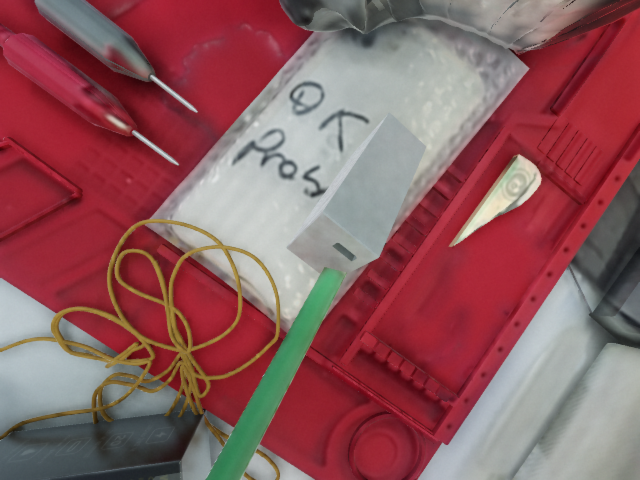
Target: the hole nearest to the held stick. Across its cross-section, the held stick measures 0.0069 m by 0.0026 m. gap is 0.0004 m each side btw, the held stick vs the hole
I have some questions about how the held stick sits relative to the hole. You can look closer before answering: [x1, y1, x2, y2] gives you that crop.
[250, 240, 400, 390]
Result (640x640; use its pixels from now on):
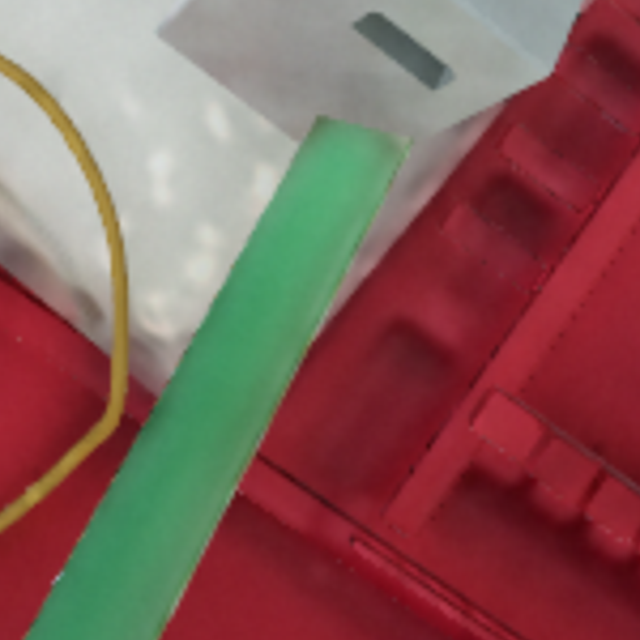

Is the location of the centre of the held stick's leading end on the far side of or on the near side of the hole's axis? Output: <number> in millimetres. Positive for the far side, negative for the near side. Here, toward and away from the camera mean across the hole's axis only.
6

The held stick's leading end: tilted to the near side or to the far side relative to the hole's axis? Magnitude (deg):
1° to the far side

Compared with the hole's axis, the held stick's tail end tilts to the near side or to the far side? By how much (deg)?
1° to the near side

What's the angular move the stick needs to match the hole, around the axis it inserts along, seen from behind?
24 degrees clockwise

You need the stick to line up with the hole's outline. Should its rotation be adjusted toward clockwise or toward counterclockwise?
It should be adjusted toward clockwise.

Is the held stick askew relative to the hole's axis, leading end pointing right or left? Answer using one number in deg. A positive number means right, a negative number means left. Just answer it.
0
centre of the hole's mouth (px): [404, 51]
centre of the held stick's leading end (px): [373, 125]
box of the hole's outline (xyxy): [352, 12, 455, 89]
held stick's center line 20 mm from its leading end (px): [241, 370]
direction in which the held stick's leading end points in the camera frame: [0.44, -0.68, 0.58]
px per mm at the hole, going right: 14.7
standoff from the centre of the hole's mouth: 3 mm
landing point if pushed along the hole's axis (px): [388, 95]
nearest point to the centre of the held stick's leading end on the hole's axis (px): [388, 81]
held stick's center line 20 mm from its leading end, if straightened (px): [242, 373]
